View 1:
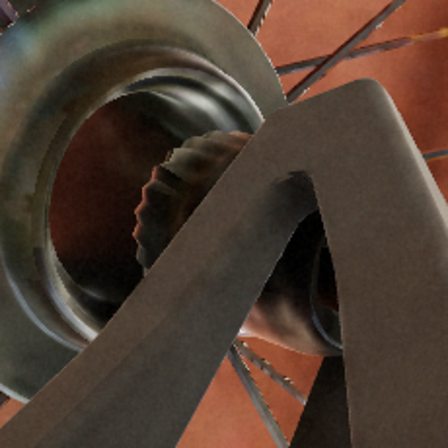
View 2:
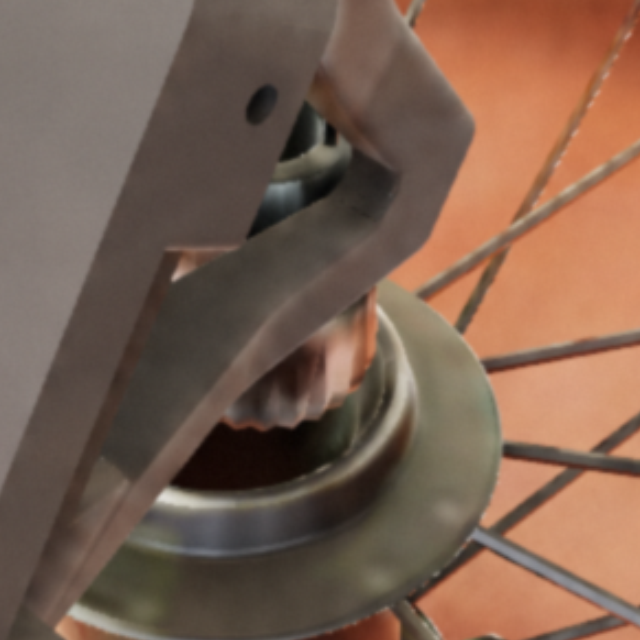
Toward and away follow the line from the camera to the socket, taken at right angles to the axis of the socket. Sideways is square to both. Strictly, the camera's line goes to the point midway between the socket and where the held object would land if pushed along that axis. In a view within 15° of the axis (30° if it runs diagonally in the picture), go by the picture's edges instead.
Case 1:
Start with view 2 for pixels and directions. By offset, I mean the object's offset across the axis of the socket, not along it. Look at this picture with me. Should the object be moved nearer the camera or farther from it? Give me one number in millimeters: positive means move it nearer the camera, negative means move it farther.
-2 mm

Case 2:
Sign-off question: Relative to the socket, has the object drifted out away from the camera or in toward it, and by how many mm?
In toward the camera, 2 mm

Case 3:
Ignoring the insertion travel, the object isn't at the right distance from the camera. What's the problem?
It's too close to the camera.

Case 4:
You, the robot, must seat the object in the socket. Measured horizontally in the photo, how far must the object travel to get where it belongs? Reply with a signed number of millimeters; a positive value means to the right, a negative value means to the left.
-4 mm

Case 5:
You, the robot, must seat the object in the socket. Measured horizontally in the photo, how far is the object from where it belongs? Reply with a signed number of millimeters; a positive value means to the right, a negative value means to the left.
+4 mm

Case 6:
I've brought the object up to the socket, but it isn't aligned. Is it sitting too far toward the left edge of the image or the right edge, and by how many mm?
The right edge, 4 mm
